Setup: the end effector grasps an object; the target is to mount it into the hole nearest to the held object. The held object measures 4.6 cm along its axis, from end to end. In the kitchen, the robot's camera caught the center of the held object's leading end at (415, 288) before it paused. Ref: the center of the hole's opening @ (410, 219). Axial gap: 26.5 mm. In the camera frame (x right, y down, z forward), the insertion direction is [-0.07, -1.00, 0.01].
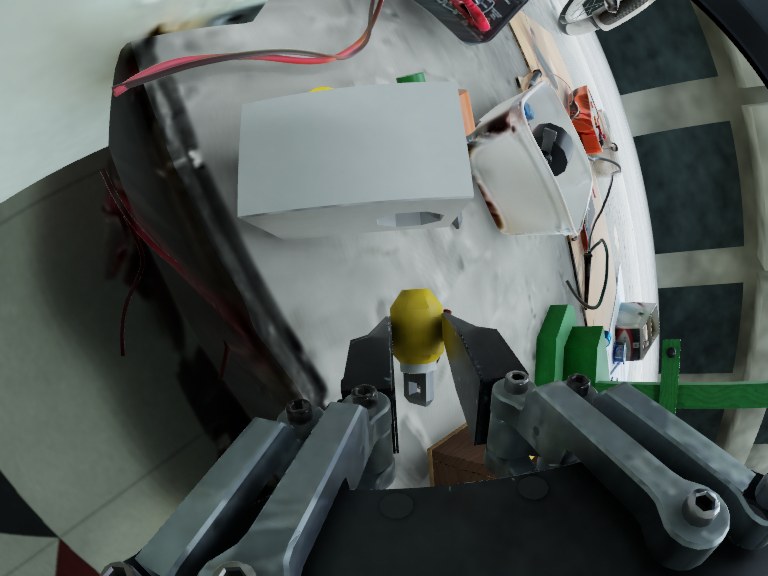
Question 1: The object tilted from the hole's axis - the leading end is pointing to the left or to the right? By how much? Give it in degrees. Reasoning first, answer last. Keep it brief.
Leading end at (415, 288)
30 mm back along its center line: (417, 365)
If it were straight, that would be at (420, 365)
The difference has a component of 2.2 px to the left
At about 2.55 px/mm, that's 2.2 / 2.55 = 0.9 mm
Its back end leans asin(0.9 / 30) = 2° that way, so its leading end points to the right
Answer: right, 2 degrees
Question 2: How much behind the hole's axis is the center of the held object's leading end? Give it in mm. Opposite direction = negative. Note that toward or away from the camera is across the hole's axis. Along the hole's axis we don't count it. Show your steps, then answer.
Leading end at (415, 288), hole at (410, 219)
Gap along the axis ≈ 26.5 mm
Pushed straight in, it lands at (409, 220)
Its miss has a component of 1.2 px away from the viewer
Scale that way ≈ 0.51 px/mm
Offset = 1.2 / 0.51 = 2.4 mm
Answer: 2.4
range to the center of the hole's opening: 13.5 cm
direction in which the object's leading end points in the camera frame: [-0.04, -1.00, -0.01]
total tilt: 2 degrees
